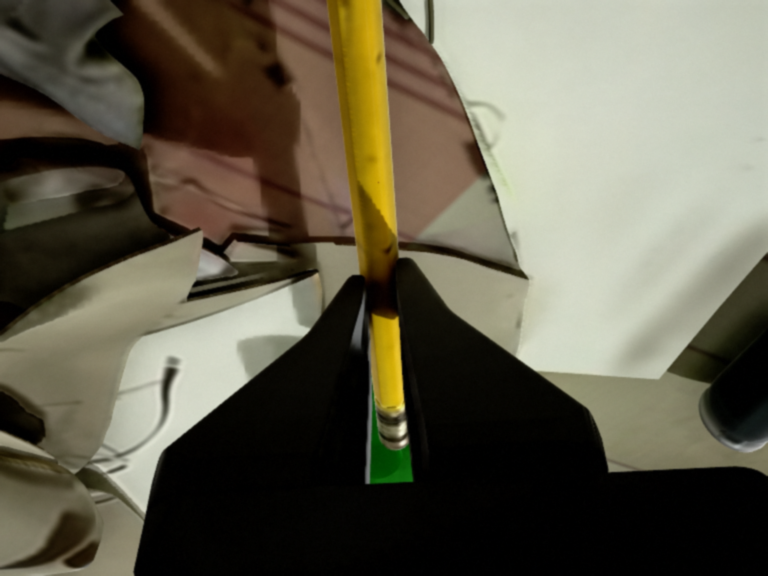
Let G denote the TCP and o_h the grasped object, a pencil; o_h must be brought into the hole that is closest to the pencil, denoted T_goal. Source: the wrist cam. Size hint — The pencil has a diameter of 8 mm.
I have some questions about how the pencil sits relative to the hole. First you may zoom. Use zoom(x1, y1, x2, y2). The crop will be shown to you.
zoom(340, 370, 510, 540)
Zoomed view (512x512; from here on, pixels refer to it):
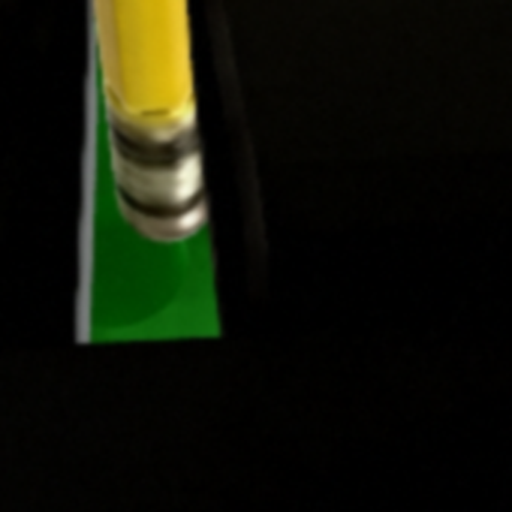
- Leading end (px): (166, 203)
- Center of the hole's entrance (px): (113, 259)
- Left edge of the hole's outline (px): (39, 269)
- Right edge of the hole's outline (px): (187, 250)
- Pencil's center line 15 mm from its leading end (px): (156, 101)
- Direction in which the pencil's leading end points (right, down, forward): [0.06, 0.65, 0.76]
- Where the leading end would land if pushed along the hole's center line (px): (172, 258)
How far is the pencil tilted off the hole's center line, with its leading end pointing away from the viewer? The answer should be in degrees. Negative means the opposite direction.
-1
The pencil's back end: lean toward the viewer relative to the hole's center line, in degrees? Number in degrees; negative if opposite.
-1
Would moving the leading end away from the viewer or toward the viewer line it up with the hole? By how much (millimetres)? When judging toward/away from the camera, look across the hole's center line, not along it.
Away, 0.5 mm
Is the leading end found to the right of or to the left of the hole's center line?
Right
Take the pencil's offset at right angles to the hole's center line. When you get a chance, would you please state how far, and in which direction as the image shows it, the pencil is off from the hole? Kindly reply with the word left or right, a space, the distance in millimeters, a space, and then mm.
right 4.9 mm
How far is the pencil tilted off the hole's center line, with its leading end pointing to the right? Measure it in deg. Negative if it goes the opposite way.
0
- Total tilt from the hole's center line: 1°
